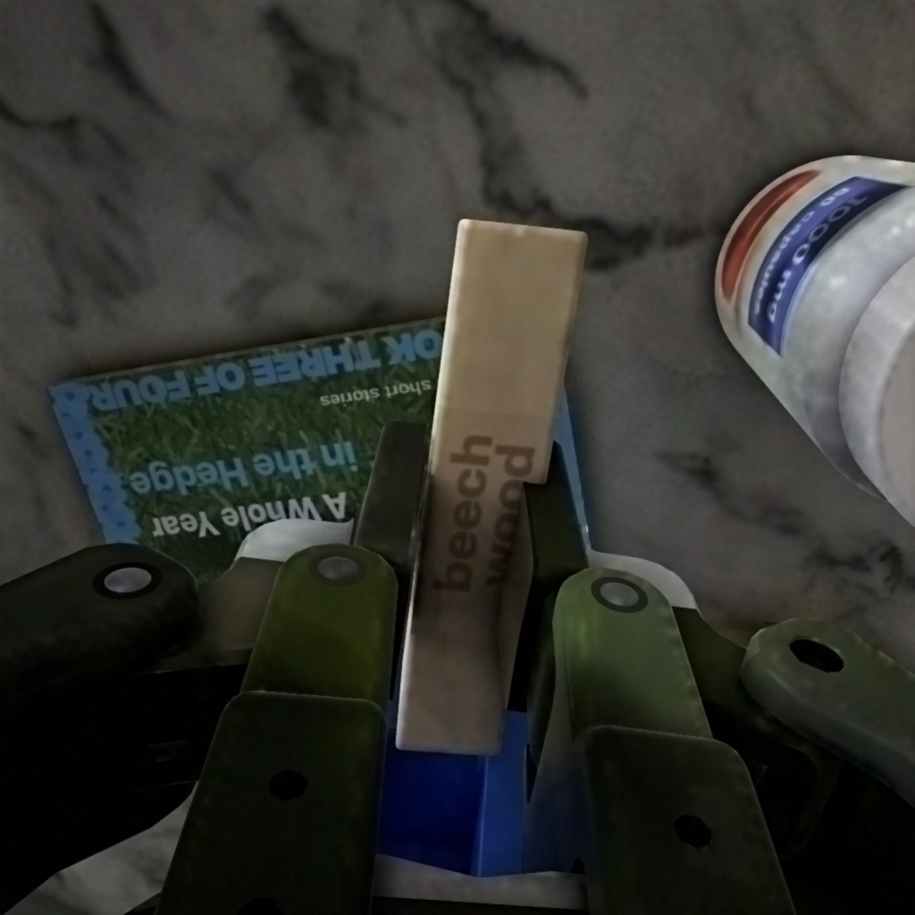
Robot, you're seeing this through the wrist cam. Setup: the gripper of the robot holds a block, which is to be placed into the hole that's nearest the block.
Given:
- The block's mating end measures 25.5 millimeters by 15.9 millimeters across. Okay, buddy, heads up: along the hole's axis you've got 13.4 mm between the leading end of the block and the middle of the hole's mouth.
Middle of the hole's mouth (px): x=424, y=797
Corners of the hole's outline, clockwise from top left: x=380, y=726, x=489, y=742, x=480, y=883, x=346, y=863
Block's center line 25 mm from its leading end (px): x=463, y=561
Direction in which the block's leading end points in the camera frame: [-0.10, 0.96, 0.27]
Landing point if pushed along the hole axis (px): x=437, y=771

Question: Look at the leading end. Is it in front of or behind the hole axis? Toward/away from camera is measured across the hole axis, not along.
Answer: Behind

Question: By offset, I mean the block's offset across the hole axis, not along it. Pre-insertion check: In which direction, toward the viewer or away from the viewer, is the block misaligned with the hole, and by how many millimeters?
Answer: Away from the viewer, 6 mm

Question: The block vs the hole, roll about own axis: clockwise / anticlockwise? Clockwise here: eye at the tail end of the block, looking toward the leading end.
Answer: Anticlockwise

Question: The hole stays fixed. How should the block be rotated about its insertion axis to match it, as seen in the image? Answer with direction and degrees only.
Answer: clockwise 5 degrees

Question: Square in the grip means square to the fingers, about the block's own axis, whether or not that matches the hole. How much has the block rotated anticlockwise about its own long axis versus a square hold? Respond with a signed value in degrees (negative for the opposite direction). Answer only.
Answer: 1

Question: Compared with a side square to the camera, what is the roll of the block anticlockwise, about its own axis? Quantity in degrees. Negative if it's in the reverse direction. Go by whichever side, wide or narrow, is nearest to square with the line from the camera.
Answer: 4

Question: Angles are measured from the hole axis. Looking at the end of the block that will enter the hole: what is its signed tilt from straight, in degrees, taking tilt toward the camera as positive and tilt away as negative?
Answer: 7°

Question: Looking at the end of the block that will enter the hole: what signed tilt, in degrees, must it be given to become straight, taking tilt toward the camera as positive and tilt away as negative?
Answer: -7°
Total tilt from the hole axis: 7°
